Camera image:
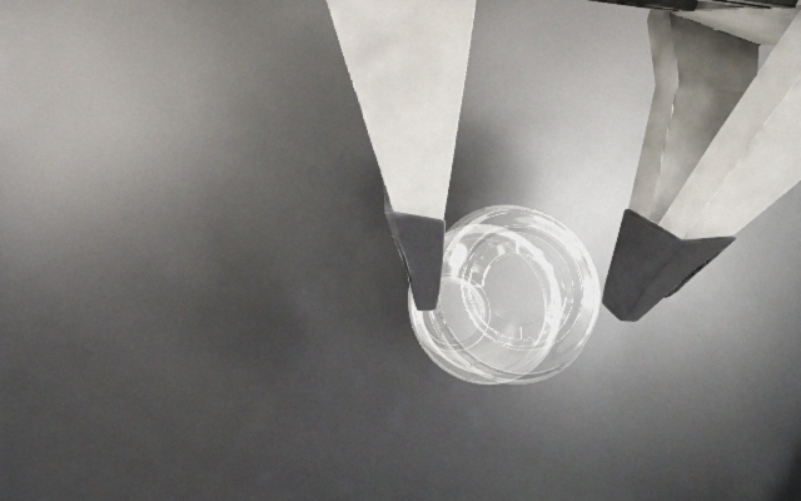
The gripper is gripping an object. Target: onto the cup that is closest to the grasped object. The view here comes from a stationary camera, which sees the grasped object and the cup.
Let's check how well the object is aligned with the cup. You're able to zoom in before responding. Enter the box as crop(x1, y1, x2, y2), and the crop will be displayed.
crop(310, 160, 640, 490)
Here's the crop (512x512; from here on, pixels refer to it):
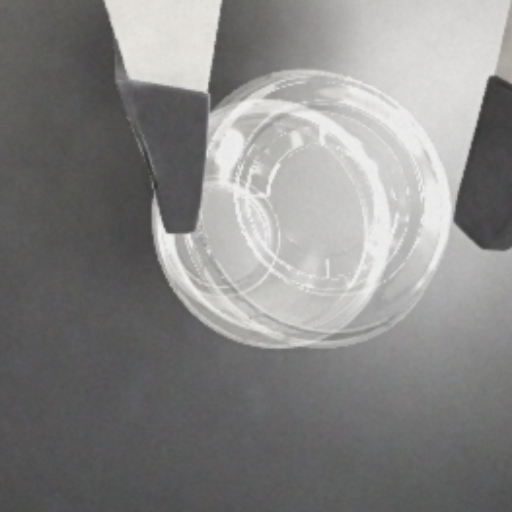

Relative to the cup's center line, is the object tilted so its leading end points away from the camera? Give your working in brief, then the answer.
If it were straight, the object would be seen about 24° from end-on
It's seen about 21° from end-on
Its rear end leans 24 - 21 = 3° towards the camera, so its leading end points away from the camera
So: Yes

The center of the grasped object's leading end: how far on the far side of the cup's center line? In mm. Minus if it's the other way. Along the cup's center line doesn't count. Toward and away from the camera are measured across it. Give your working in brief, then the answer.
Leading end at (314, 204), cup at (276, 219)
Gap along the axis ≈ 3.7 mm
Pushed straight on, it lands at (306, 206)
Its miss has a component of 31.7 px away from the camera
Scale that way ≈ 5.31 px/mm
Offset = 31.7 / 5.31 = 6.0 mm
So: +6.0

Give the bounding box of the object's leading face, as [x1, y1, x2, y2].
[180, 70, 444, 347]

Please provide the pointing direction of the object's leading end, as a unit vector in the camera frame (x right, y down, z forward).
[-0.13, 0.22, 0.97]
